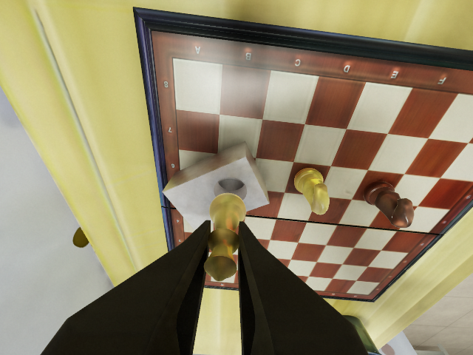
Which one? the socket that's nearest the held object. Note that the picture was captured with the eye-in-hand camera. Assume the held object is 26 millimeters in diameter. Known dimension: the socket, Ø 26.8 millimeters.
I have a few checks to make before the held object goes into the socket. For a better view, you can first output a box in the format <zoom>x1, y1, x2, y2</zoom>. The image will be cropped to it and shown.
<zoom>160, 140, 340, 320</zoom>
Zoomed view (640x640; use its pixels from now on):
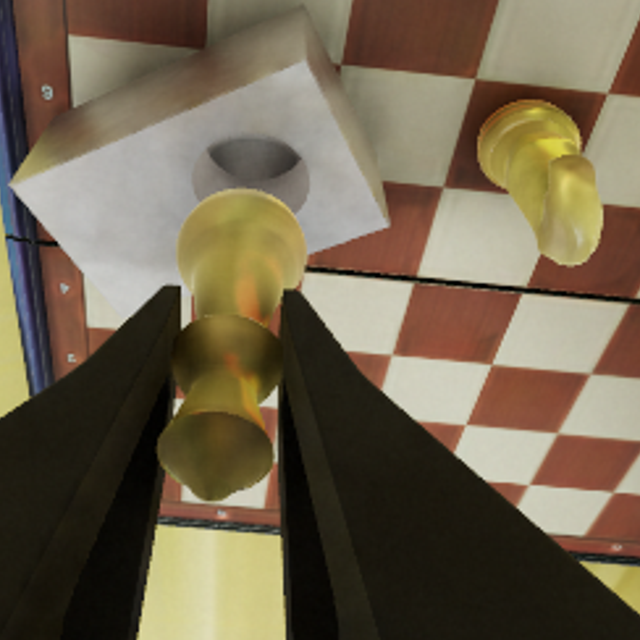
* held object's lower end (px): (243, 238)
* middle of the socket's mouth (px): (250, 183)
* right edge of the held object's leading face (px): (302, 244)
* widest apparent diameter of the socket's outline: 118 px
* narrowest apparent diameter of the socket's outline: 96 px
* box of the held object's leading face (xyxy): [183, 186, 302, 286]
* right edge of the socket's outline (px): (309, 189)
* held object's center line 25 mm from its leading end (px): (232, 322)
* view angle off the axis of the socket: 36°
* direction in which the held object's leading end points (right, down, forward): [0.03, -0.42, 0.91]
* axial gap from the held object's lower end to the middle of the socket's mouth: 17.2 mm
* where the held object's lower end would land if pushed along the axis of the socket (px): (248, 189)
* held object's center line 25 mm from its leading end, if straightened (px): (233, 333)

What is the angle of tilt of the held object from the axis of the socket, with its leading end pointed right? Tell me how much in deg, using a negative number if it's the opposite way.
1

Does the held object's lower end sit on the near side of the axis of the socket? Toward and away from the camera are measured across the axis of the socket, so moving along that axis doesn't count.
no

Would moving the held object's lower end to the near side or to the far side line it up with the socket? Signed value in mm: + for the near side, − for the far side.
1.7

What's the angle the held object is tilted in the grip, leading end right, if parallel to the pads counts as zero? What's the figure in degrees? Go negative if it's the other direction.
2

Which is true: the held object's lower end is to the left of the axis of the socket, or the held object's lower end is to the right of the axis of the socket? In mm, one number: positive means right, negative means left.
-0.4

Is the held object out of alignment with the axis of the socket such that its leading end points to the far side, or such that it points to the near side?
far side
